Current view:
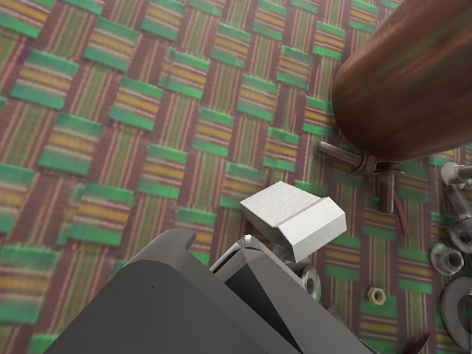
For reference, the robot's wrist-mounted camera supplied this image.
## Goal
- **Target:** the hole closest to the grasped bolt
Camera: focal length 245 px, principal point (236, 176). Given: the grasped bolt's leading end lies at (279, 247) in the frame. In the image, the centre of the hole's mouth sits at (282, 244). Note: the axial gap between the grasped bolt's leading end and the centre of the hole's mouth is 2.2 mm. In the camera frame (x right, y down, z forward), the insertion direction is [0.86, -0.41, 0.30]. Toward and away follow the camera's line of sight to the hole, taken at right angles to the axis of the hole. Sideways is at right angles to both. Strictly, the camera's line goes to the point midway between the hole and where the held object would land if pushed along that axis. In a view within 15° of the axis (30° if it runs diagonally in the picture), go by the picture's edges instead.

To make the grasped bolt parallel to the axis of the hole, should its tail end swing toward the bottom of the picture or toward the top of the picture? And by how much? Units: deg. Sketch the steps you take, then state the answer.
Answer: Leading end at (279, 247)
10 mm back along its center line: (269, 262)
If it were straight, that would be at (264, 256)
The difference has a component of 7.0 px toward the bottom of the picture
At about 1.9 px/mm, that's 7.0 / 1.9 = 3.7 mm
Its tail end leans asin(3.7 / 10) = 22° that way, so its leading end points toward the top of the picture
Final answer: 22° up
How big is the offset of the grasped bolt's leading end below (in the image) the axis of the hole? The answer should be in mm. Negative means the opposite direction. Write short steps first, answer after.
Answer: Leading end at (279, 247), hole at (282, 244)
Gap along the axis ≈ 2.2 mm
Pushed straight in, it lands at (282, 246)
Its miss has a component of 1.6 px toward the bottom of the picture
Scale that way ≈ 1.84 px/mm
Offset = 1.6 / 1.84 = 0.9 mm
Final answer: 0.9
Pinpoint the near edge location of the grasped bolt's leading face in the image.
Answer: (282, 246)
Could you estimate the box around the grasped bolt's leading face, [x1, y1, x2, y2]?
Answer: [271, 241, 287, 253]
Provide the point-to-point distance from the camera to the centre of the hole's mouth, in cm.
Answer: 14.7 cm
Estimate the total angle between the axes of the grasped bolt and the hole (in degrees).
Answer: 22
